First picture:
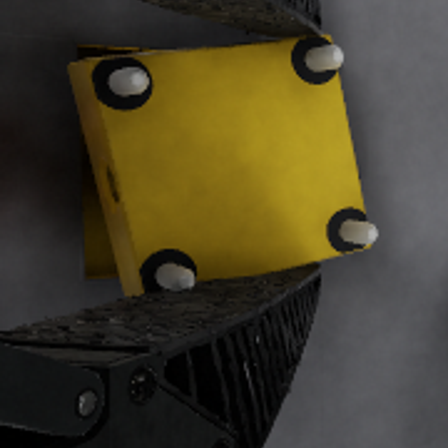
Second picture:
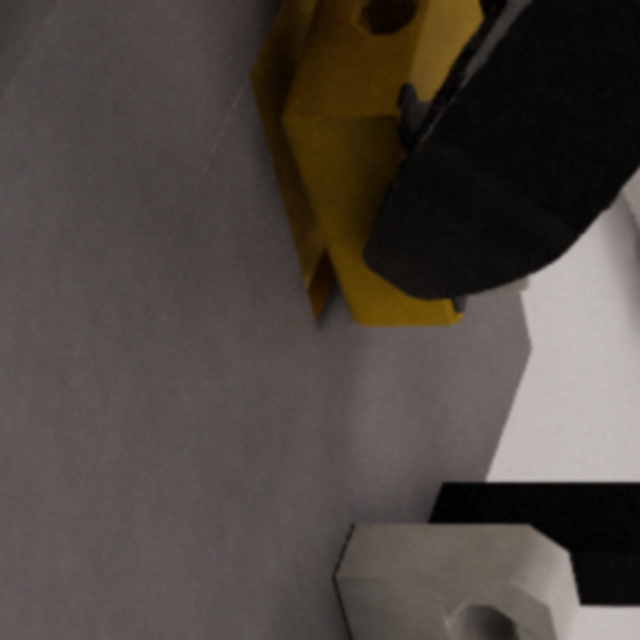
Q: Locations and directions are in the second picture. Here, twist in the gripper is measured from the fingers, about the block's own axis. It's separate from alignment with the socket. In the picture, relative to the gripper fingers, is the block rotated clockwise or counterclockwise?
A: It's rotated counterclockwise.
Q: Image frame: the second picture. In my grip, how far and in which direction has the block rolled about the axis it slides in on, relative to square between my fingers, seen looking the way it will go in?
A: 12.2° counterclockwise
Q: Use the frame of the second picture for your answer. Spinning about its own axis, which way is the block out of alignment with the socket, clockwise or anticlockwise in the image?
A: It's out anticlockwise.
